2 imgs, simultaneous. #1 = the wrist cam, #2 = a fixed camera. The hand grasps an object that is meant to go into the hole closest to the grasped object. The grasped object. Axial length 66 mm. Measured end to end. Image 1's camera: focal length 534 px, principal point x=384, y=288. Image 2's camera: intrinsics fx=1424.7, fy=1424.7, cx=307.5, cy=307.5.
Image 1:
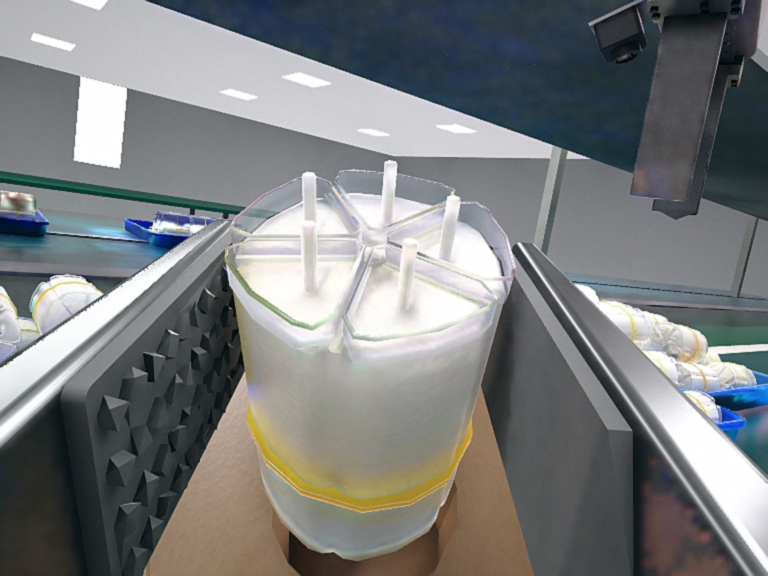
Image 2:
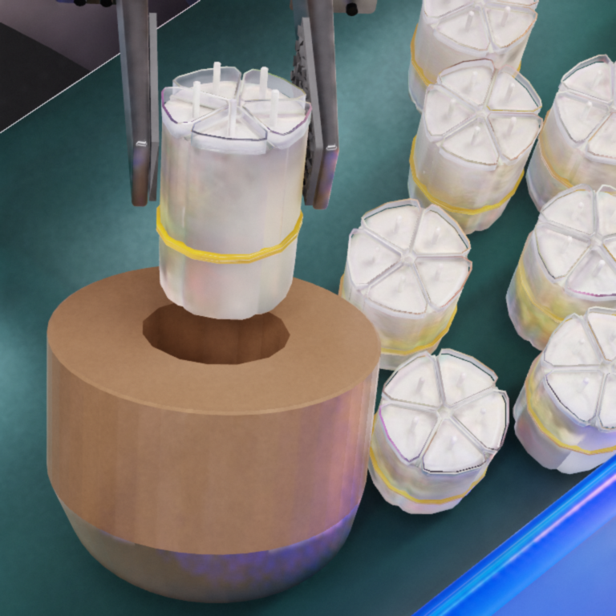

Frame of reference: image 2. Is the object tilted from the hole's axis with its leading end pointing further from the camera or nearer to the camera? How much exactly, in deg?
Further, 11°
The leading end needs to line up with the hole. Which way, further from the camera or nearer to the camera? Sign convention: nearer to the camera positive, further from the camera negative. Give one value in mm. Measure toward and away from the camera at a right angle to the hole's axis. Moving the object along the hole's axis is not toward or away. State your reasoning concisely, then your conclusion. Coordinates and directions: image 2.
Image 2: leading end at x=224, y=283, hole at x=216, y=330
Image 1: leading end at x=358, y=469, hole at x=365, y=495
Let g be the gap along the axis, d the offset away from image 2's camera, and s the offset to the right in image 2
s ≈ 1.7 mm
In image 2 it looks 13.7 mm out along the axis: 0.9 g + 0.44 d = 13.7
In image 1 it looks 5.0 mm out along the axis: 0.31 g - 0.94 d + 0.12 s = 5.0
Solving: g = 15.3 mm, d = -0.1 mm
Final answer: -0.1
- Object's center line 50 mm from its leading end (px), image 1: x=369, y=286
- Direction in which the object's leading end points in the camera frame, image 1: [-0.07, 0.77, 0.64]
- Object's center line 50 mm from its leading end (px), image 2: x=234, y=131
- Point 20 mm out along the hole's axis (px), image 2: x=219, y=268
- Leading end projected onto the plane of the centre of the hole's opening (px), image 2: x=221, y=330
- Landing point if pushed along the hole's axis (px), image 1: x=357, y=494
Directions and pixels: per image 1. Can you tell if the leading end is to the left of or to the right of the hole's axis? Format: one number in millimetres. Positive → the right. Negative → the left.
-1.7
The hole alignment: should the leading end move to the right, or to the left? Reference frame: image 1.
Right
